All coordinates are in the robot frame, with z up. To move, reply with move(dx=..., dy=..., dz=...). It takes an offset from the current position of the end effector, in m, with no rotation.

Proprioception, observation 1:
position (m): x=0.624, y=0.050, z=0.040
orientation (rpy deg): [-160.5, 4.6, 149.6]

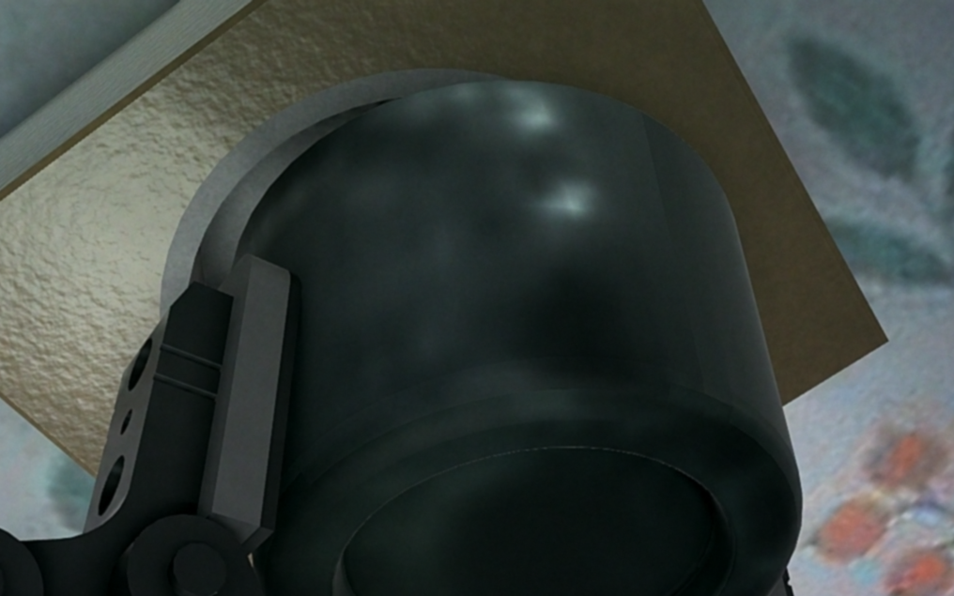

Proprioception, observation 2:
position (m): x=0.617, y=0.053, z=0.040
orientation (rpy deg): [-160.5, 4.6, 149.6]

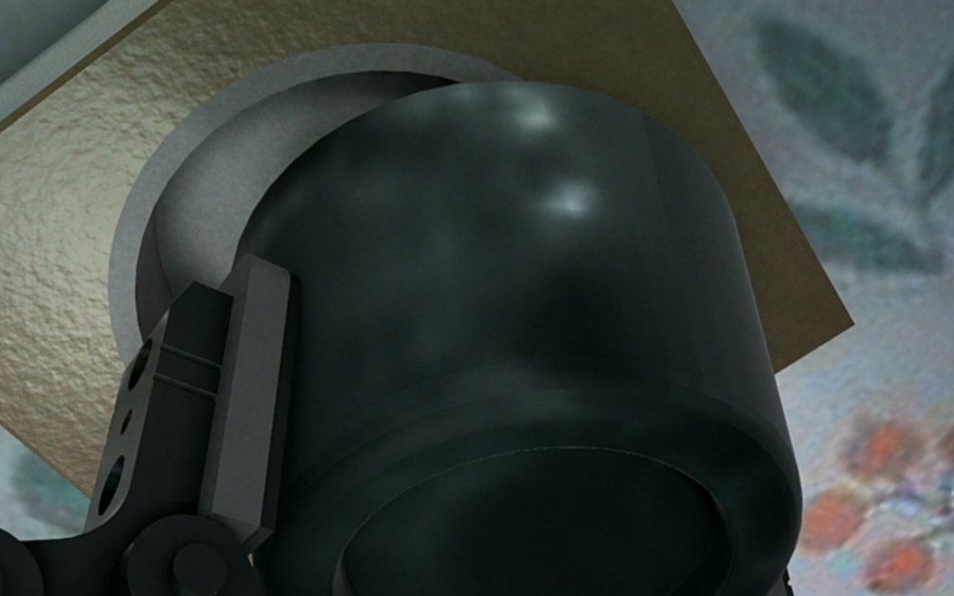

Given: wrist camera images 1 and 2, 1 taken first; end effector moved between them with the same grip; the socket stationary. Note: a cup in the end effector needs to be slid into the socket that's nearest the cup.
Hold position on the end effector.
move(dx=0.000, dy=0.000, dz=0.000)

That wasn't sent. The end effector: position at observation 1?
x=0.624, y=0.050, z=0.040
